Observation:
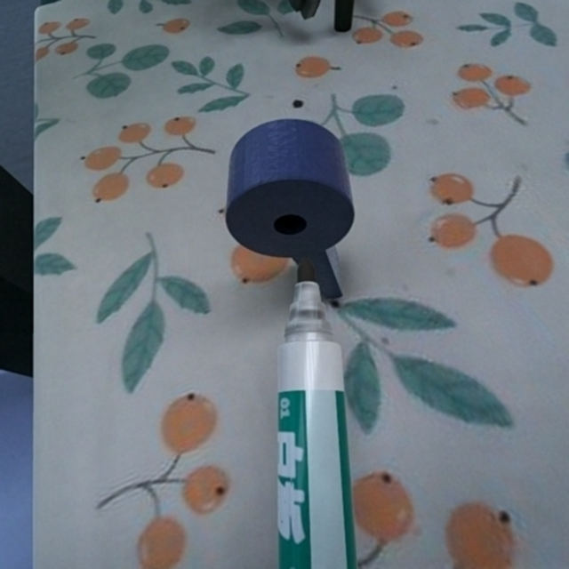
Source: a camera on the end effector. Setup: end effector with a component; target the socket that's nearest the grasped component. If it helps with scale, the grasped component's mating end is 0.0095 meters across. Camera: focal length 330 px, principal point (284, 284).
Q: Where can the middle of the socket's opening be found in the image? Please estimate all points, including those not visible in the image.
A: (290, 225)
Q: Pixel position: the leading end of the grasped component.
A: (305, 258)
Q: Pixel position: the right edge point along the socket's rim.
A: (306, 224)
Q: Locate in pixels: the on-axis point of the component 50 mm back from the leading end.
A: (313, 452)
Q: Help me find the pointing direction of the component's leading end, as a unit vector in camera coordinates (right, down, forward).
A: [-0.01, -0.92, 0.39]
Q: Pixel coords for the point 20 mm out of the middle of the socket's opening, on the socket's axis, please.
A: (292, 283)
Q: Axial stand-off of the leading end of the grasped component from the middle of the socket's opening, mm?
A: 12.1 mm
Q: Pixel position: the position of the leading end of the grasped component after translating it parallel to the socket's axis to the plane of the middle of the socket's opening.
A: (303, 224)
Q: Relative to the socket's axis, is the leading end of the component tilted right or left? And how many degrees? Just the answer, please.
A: right, 1.2°
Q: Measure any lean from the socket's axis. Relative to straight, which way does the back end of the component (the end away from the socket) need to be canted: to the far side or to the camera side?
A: Camera side
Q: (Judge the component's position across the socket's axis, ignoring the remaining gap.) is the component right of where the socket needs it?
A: yes
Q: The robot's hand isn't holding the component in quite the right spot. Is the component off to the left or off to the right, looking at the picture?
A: It's off to the right.
